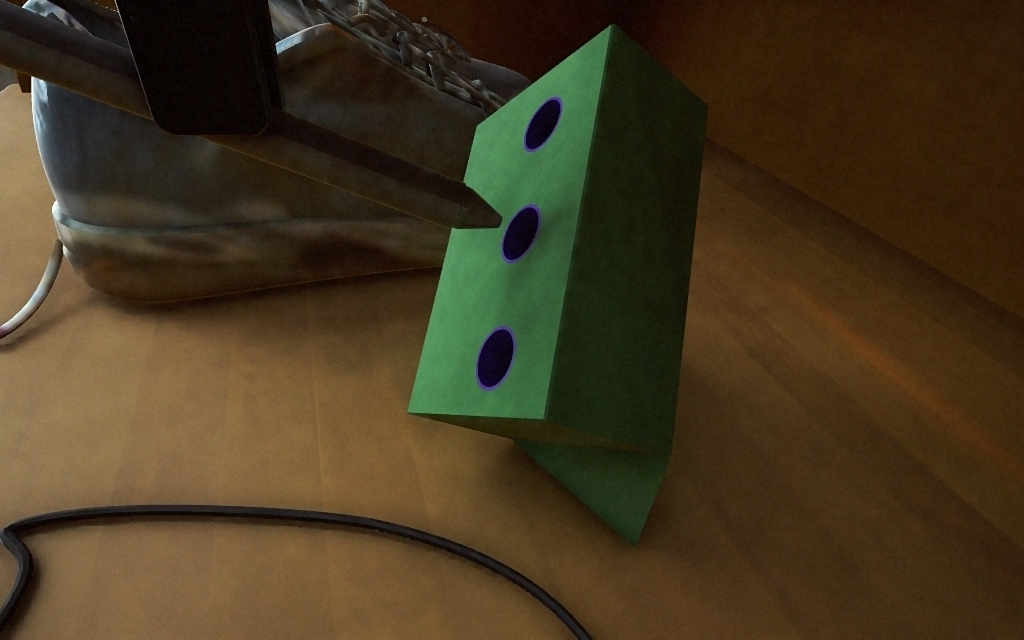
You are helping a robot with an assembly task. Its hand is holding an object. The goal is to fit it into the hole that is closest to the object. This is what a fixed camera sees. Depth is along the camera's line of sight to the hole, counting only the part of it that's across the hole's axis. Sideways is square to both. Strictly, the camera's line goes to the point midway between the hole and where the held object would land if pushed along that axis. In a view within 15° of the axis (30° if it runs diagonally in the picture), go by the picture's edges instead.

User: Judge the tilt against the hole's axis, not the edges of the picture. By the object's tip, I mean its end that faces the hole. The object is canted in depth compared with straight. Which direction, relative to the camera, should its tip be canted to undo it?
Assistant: Away from the camera

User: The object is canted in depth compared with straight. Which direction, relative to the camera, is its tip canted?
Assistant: Toward the camera

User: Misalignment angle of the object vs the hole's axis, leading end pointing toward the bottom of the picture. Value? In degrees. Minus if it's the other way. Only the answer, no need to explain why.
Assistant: -6

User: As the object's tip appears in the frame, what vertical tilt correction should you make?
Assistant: Tip tilted down

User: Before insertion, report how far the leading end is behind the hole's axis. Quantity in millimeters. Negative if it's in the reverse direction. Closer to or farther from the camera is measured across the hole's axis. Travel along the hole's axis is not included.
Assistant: -0.3

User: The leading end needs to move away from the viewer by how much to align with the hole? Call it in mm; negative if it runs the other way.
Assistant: 0.3

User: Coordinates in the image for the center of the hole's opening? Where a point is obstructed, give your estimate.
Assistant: [520, 233]

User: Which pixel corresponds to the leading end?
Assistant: [501, 222]

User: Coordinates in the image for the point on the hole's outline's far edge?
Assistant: [508, 227]

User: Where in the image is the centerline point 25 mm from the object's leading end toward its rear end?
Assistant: [409, 187]

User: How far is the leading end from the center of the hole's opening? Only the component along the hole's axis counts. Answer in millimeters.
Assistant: 6.5 mm

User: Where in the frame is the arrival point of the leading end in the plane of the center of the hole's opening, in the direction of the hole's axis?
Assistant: [521, 232]
